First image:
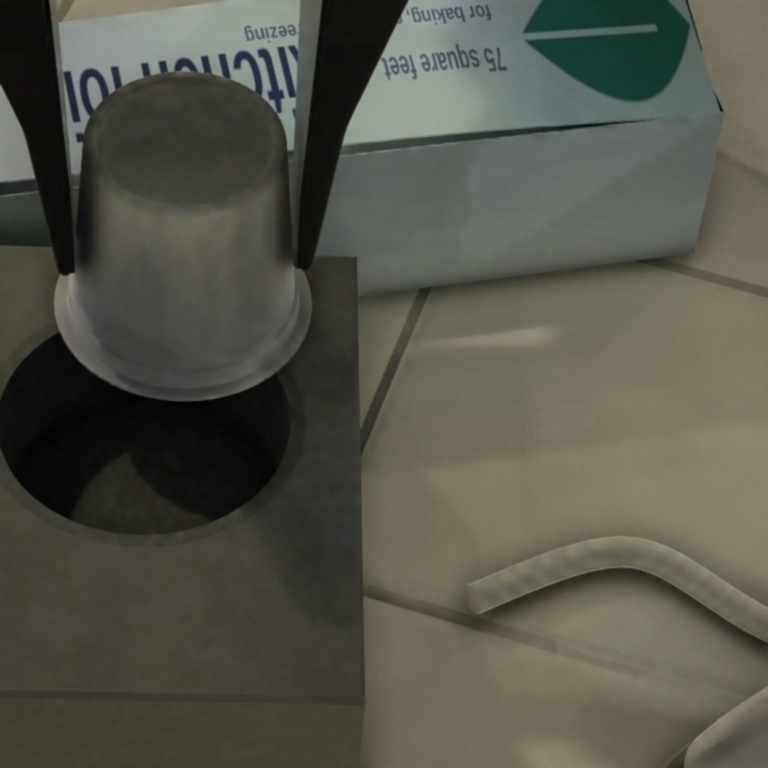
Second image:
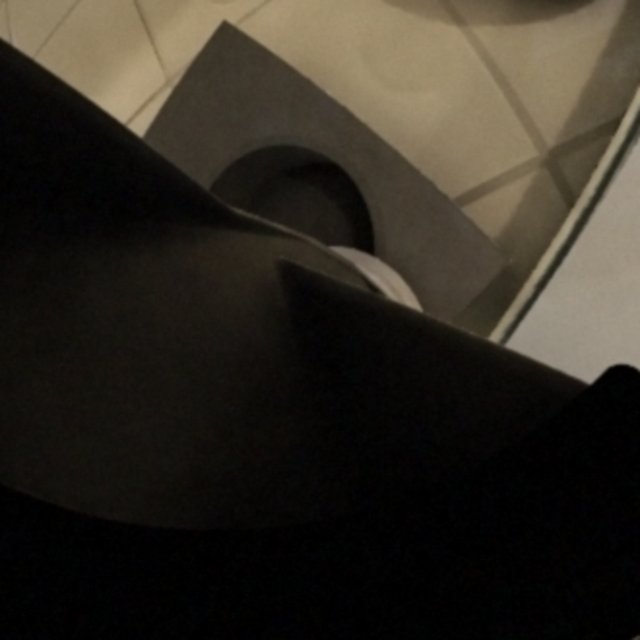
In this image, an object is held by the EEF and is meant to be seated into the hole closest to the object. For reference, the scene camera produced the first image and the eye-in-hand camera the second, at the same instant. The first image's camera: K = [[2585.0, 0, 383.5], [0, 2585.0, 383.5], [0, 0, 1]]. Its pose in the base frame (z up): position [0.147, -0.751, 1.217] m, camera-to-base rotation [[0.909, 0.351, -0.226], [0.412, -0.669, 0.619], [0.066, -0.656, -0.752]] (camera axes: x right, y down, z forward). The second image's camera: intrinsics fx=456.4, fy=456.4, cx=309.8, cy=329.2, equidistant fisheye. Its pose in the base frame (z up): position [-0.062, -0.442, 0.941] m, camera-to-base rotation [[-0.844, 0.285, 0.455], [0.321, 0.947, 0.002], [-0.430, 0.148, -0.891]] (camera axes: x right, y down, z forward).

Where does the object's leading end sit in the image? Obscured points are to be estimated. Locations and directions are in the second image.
[331, 347]
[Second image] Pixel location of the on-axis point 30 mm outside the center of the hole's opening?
[202, 247]
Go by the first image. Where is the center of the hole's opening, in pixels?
[144, 419]
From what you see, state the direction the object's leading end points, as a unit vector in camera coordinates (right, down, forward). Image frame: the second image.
[0.44, -0.14, 0.89]
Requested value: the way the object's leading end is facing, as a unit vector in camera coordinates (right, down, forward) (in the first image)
[-0.07, 0.64, 0.76]
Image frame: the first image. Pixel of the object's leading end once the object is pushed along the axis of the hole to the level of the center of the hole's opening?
[183, 305]
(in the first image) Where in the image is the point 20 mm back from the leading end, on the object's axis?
[184, 234]
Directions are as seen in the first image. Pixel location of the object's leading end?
[183, 303]
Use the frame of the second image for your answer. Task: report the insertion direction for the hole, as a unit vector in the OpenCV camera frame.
[0.43, -0.15, 0.89]
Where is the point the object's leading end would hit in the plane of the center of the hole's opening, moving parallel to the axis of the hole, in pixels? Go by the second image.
[332, 347]
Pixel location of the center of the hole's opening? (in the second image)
[273, 247]
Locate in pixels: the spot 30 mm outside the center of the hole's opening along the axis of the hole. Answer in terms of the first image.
[144, 313]
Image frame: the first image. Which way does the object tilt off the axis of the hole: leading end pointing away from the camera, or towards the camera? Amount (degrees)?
1° away
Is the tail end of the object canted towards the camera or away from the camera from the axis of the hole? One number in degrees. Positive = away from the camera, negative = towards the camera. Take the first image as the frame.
-1
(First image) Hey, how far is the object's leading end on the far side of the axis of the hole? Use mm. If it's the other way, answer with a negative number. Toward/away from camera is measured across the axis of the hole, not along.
30
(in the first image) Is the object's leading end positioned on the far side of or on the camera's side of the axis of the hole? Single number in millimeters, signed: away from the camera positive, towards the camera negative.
30
